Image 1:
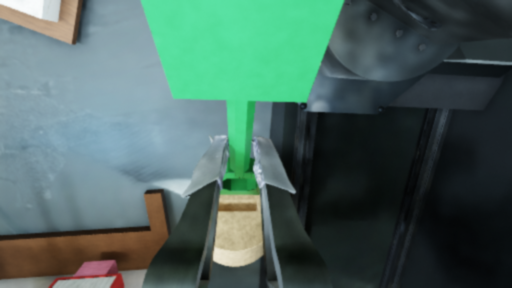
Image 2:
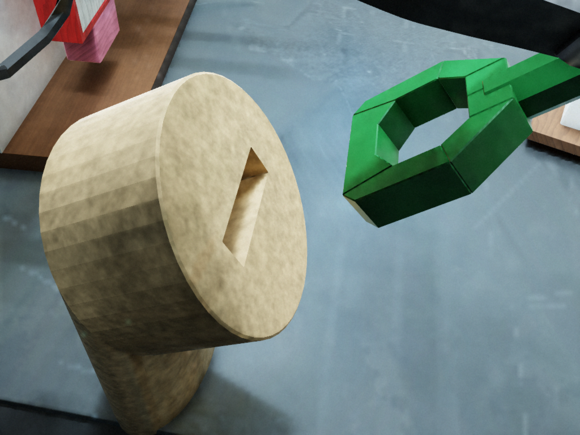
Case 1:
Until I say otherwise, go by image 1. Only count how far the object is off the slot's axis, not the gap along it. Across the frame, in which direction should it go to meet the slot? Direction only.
left
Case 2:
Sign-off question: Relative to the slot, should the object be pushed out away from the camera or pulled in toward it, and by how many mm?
Out away from the camera, 5 mm
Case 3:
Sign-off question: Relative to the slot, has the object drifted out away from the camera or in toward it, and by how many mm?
In toward the camera, 5 mm
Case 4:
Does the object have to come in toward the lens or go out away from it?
out
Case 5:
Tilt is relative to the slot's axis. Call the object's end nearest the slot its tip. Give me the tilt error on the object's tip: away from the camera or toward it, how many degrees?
Away from the camera, 11°
